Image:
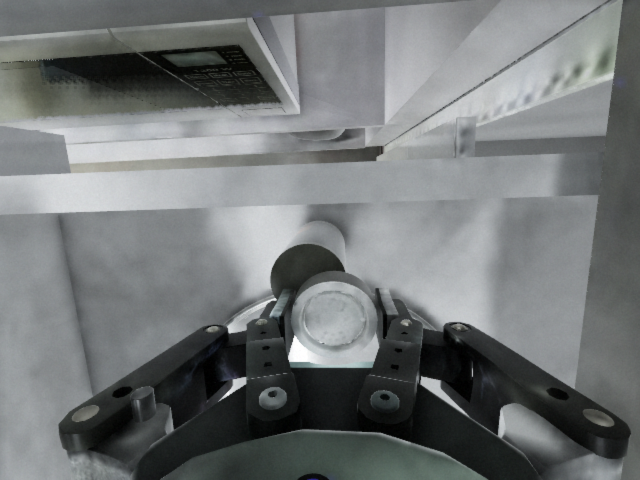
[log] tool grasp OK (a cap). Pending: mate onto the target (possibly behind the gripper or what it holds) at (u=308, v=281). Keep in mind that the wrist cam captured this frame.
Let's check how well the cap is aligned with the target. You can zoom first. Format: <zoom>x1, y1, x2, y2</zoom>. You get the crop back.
<zoom>240, 150, 480, 390</zoom>
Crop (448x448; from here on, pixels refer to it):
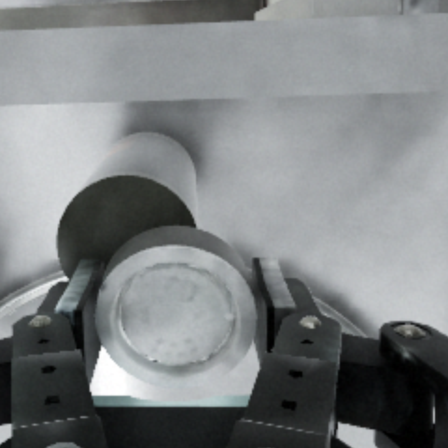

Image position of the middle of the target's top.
[127, 245]

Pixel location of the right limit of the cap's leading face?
[251, 305]

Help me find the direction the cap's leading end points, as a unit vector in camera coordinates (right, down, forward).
[0.06, -0.31, 0.95]

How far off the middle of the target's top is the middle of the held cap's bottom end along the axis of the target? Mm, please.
8.9 mm

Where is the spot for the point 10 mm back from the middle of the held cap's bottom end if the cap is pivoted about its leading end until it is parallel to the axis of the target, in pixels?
[176, 310]

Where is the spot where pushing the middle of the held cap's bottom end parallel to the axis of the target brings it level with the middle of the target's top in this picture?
[176, 282]

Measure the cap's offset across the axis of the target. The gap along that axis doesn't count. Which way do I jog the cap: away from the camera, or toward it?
toward

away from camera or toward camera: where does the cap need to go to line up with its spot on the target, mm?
toward camera, 8.9 mm

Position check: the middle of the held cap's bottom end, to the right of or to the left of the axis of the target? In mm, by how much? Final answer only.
15.2 mm right

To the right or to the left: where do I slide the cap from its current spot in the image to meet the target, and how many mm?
To the left, 15.2 mm

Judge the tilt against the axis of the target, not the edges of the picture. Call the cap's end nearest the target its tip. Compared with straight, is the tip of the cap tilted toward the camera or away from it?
The tip is tilted 7° toward the camera.
